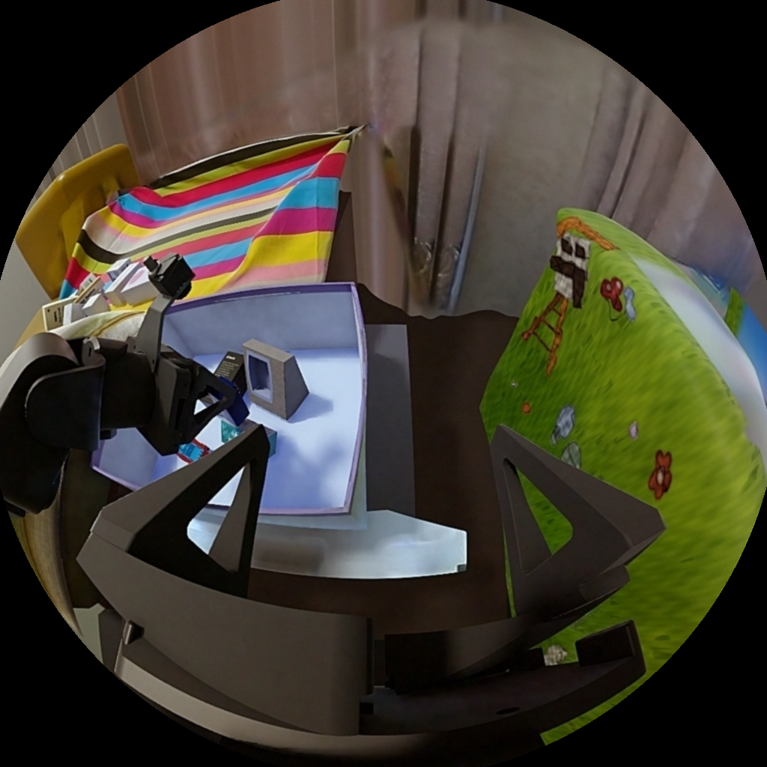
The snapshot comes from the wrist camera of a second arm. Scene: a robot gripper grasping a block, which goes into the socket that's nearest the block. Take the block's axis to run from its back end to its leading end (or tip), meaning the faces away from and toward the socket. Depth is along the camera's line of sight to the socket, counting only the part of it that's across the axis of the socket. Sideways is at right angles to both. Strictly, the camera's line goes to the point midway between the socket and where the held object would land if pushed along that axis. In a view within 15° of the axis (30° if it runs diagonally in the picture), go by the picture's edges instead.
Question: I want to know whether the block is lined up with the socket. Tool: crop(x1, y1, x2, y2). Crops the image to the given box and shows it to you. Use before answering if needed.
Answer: crop(190, 340, 290, 440)
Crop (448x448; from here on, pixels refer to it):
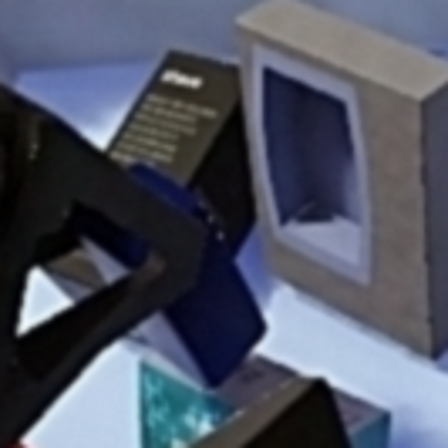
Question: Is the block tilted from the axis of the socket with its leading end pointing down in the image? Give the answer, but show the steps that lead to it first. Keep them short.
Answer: Leading end at (206, 245)
10 mm back along its center line: (179, 274)
If it were straight, that would be at (178, 267)
The difference has a component of 6.1 px down in the image
At about 4.13 px/mm, that's 6.1 / 4.13 = 1.5 mm
Its back end leans asin(1.5 / 10) = 9° that way, so its leading end points up in the image
Answer: No
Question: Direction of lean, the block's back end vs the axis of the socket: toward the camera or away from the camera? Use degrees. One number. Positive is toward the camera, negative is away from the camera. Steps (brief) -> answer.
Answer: If it were straight, the block would be seen about 61° from end-on
It's seen about 75° from end-on
Its back end leans 75 - 61 = 14° away from the camera, so its leading end points toward the camera
Answer: -14
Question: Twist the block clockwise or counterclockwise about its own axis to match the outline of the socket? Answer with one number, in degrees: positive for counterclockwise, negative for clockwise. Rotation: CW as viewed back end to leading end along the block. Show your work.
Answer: Across its leading end, its midline runs from (170, 222) to (244, 270)
Matched to the socket, that would run from (170, 221) to (245, 271)
So it's rolled about 2° counterclockwise
Answer: -2
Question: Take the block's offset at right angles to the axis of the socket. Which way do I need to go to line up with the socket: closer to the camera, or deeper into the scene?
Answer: Deeper into the scene.
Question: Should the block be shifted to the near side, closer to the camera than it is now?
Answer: No
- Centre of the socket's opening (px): (310, 168)
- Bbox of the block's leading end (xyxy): [133, 154, 277, 330]
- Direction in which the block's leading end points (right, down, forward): [0.46, -0.66, 0.60]
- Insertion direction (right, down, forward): [0.36, -0.49, 0.80]
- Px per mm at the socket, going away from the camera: 2.1
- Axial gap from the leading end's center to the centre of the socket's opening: 41.9 mm
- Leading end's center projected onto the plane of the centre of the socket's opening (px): (316, 164)
